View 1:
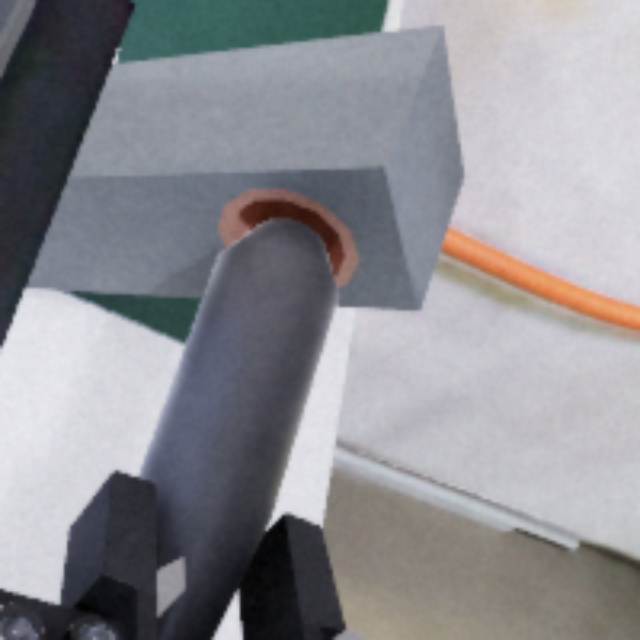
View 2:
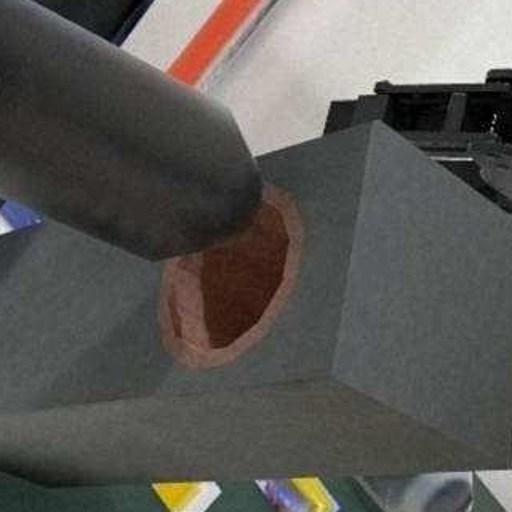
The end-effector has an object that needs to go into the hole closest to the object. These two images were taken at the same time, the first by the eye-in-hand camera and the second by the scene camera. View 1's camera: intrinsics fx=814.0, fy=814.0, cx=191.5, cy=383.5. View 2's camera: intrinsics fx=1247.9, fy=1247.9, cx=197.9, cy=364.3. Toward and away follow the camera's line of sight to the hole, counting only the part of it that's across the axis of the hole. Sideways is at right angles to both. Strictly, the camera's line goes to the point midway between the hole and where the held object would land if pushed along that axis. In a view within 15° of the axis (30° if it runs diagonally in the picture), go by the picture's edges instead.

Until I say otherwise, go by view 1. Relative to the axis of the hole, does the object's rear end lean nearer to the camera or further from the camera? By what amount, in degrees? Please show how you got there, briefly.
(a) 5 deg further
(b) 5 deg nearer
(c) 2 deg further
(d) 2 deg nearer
If it were straight, the object would be seen about 49° from end-on
It's seen about 54° from end-on
Its rear end leans 54 - 49 = 5° further from the camera, so its leading end points nearer to the camera
Final answer: a
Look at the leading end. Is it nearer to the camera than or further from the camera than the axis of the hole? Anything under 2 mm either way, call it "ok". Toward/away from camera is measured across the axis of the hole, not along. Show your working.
View 1: leading end at (289, 242), hole at (286, 244)
View 2: leading end at (227, 201), hole at (226, 273)
Let g be the gap along the axis, d the offset away from view 1's camera, and s the offset to the right in view 1
s ≈ 0.3 mm
In view 1 it looks -0.6 mm out along the axis: 0.76 g + 0.65 d = -0.6
In view 2 it looks -8.9 mm across the axis (down is positive): 1.0 d + 0.1 s = -8.9
Solving: g = 6.8 mm, d = -8.9 mm
Final answer: nearer
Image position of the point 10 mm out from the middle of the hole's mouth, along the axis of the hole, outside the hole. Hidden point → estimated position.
(270, 280)
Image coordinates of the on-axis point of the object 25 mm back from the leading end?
(252, 352)
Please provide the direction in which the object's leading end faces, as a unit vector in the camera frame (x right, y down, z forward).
[0.31, -0.85, 0.42]
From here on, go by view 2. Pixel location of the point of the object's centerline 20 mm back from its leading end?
(122, 152)
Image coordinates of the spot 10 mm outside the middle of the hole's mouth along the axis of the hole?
(177, 246)
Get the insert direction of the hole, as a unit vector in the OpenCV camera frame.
[0.71, 0.33, 0.62]
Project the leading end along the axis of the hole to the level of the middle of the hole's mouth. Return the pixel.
(260, 221)
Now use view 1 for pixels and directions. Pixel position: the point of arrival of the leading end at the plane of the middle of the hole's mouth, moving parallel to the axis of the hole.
(300, 217)
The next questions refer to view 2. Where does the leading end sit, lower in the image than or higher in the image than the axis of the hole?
higher
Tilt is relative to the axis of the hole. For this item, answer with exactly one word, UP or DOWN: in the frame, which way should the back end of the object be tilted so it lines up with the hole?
UP
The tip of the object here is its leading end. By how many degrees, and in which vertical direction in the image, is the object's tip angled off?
4° up
